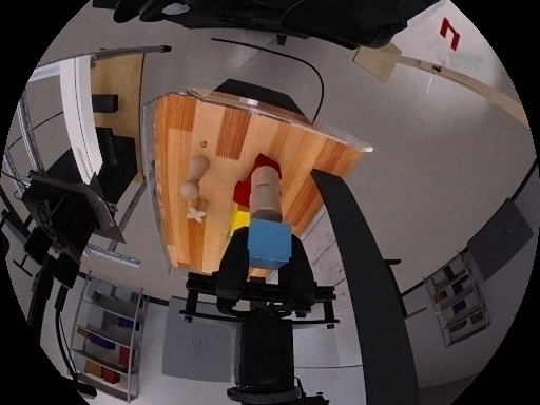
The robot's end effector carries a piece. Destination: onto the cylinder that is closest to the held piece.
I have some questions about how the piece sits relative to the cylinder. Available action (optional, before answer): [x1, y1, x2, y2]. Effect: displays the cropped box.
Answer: [190, 160, 300, 270]
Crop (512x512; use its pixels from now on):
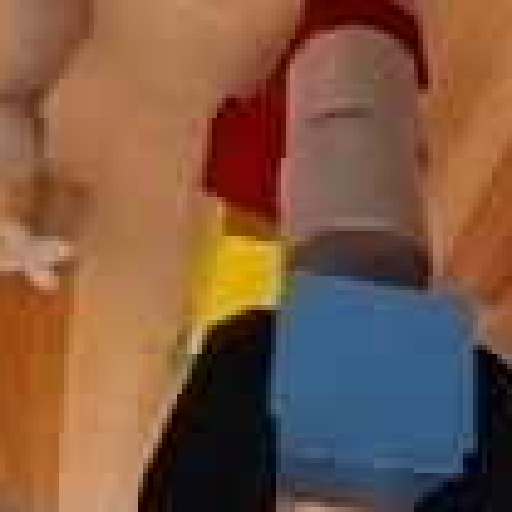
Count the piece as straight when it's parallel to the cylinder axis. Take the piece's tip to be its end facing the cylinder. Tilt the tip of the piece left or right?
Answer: Left
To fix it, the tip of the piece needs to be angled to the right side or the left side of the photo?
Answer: It needs to be angled to the left side.
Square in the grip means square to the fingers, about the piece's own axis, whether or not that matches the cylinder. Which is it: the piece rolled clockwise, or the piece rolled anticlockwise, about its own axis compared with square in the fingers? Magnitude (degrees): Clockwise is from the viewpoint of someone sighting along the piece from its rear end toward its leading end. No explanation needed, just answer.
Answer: 1 deg clockwise
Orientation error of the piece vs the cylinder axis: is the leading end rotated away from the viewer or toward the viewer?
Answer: toward
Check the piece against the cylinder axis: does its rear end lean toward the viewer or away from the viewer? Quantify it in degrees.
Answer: 12 deg away
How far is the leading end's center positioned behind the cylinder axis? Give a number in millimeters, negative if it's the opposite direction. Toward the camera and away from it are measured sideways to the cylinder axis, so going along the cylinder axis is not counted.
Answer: -5.4
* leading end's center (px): [359, 321]
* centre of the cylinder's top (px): [356, 279]
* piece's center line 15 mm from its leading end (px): [354, 405]
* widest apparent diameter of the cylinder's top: 155 px
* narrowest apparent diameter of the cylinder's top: 100 px
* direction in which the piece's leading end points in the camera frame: [0.05, -0.83, 0.55]
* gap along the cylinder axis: 13.8 mm
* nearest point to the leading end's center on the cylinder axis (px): [360, 340]
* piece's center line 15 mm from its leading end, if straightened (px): [364, 396]
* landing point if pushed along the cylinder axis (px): [355, 259]
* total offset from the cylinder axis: 5.4 mm
